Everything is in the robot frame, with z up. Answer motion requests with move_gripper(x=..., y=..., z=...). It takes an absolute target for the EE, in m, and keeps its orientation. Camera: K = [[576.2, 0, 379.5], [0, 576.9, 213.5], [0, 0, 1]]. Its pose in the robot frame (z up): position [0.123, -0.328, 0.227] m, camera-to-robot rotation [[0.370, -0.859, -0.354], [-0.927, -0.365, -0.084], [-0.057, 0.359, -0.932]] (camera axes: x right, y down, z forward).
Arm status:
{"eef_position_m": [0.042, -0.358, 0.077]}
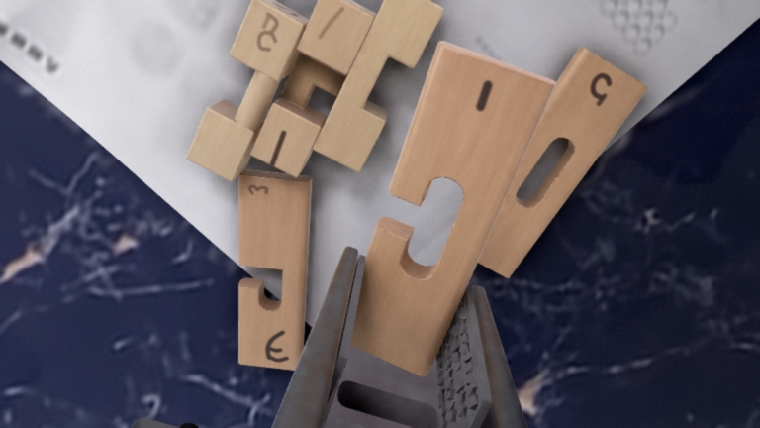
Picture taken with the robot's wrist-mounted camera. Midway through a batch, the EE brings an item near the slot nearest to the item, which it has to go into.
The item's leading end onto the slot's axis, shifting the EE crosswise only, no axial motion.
move_gripper(x=0.042, y=-0.365, z=0.080)

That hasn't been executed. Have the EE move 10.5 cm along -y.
move_gripper(x=0.042, y=-0.463, z=0.077)
